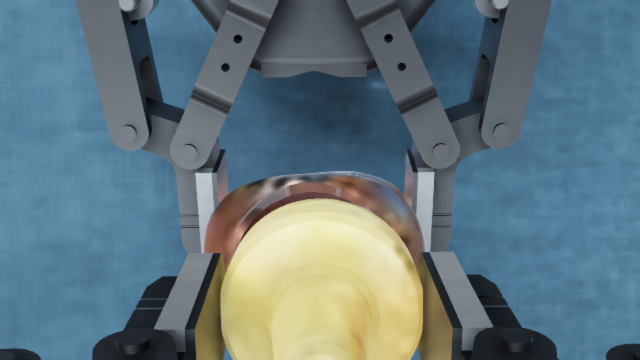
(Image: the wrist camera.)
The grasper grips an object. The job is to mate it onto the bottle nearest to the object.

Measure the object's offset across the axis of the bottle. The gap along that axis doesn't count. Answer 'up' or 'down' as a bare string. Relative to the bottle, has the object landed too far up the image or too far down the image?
down

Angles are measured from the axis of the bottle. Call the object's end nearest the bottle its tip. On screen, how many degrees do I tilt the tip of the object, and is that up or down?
9.0°, down

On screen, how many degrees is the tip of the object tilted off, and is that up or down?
9.0°, up

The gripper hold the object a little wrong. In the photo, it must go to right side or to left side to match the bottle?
Left side

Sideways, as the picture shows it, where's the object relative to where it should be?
Too far right

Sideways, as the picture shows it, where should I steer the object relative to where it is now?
Further left
